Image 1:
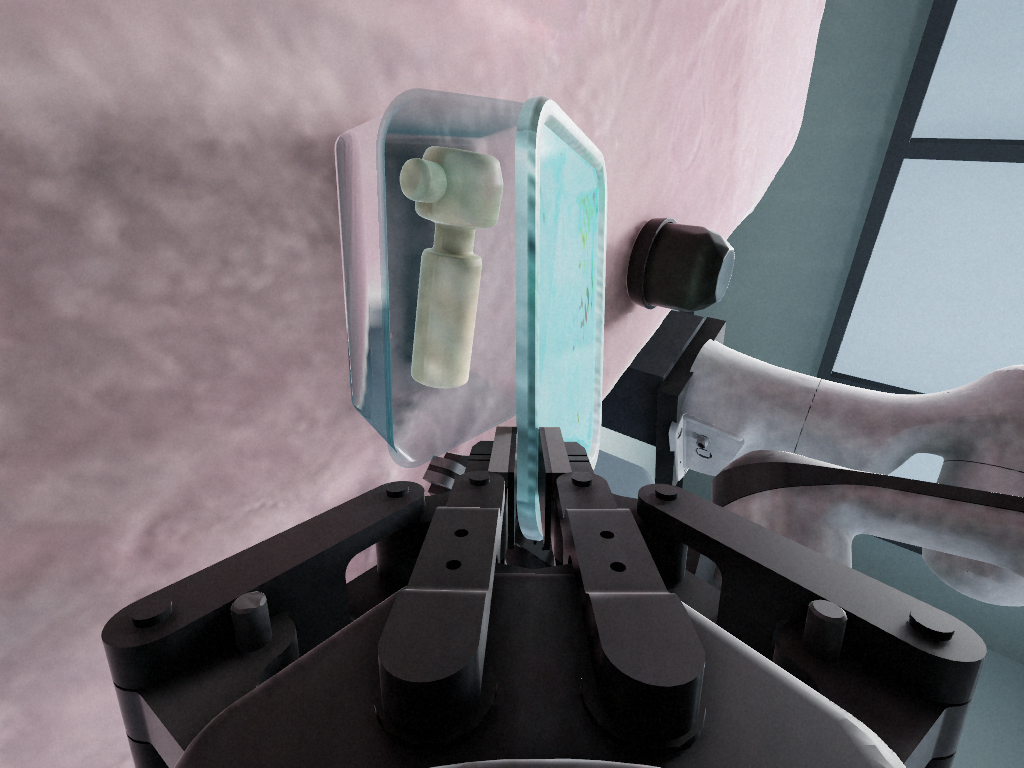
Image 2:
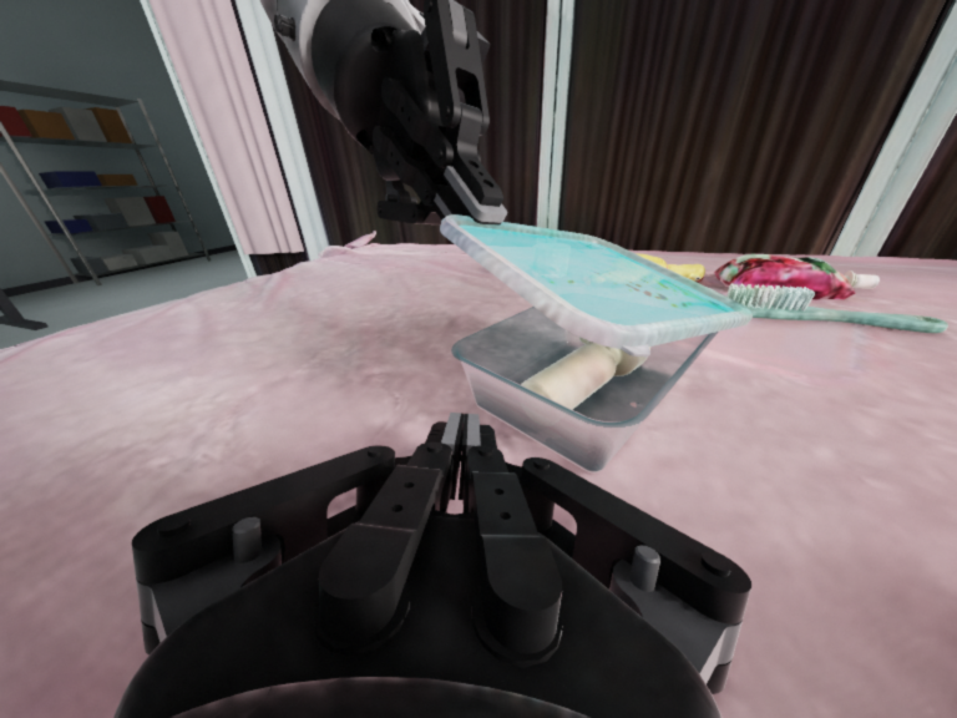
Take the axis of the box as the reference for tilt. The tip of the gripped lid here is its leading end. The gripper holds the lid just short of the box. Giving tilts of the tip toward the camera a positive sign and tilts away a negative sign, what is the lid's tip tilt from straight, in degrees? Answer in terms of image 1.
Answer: +13.4°
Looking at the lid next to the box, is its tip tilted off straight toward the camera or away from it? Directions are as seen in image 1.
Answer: Its tip is tilted off toward the camera.
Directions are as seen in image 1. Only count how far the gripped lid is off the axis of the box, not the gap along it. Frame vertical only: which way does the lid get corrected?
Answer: Toward the top
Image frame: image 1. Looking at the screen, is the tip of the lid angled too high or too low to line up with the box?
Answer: Too low
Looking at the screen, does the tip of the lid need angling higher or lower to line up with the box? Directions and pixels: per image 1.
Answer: Higher
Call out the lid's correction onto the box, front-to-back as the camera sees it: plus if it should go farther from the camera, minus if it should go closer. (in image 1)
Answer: -8.3 mm
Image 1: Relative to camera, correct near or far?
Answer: Near
